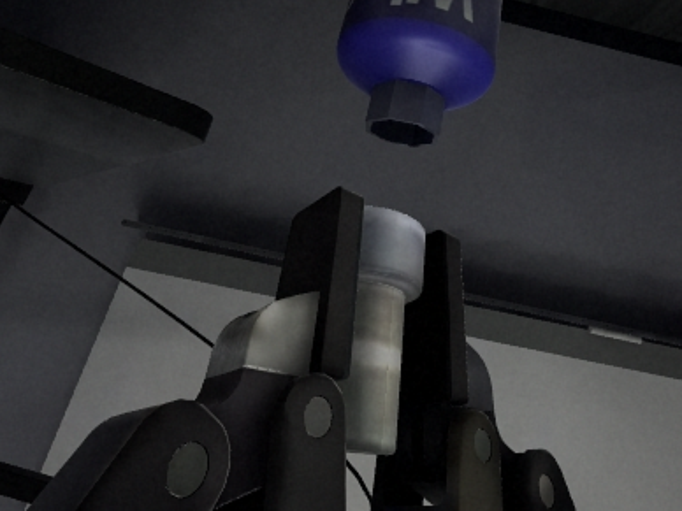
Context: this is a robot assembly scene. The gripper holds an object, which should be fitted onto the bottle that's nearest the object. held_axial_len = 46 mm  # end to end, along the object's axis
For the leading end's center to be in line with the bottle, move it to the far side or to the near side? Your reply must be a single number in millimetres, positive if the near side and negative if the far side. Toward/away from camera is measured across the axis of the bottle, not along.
-2.2

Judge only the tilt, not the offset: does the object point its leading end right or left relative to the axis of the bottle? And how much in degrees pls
5° left

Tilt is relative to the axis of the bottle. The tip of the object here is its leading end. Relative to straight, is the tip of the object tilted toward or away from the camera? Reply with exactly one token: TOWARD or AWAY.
AWAY

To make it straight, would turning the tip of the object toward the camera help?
Yes
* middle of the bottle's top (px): (401, 133)
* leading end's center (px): (371, 230)
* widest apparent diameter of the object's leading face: 109 px
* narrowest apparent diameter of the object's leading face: 45 px
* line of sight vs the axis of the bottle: 70°
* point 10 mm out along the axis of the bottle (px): (395, 165)
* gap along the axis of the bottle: 29.1 mm
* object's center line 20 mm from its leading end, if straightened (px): (353, 313)
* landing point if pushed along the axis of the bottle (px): (391, 128)
